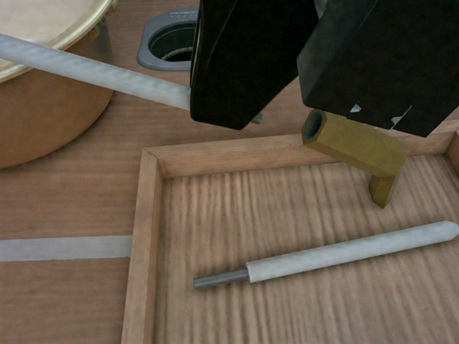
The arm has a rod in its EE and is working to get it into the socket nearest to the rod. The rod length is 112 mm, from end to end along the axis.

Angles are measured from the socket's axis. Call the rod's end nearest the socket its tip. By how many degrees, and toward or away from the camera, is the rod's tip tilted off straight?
6 degrees, toward the camera.
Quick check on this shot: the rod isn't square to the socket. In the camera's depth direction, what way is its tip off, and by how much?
Toward the camera, 6°
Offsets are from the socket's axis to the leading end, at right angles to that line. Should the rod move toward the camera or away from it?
toward
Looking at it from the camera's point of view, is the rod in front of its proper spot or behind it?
behind
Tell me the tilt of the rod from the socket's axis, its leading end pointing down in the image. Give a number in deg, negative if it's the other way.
-7
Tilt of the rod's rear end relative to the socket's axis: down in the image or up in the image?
Down
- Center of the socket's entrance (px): (313, 125)
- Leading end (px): (260, 119)
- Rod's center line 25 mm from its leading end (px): (199, 102)
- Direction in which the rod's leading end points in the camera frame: [0.94, 0.23, 0.24]
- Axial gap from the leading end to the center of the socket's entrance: 17.7 mm
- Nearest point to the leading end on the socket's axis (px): (275, 108)
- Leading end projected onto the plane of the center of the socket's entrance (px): (297, 135)
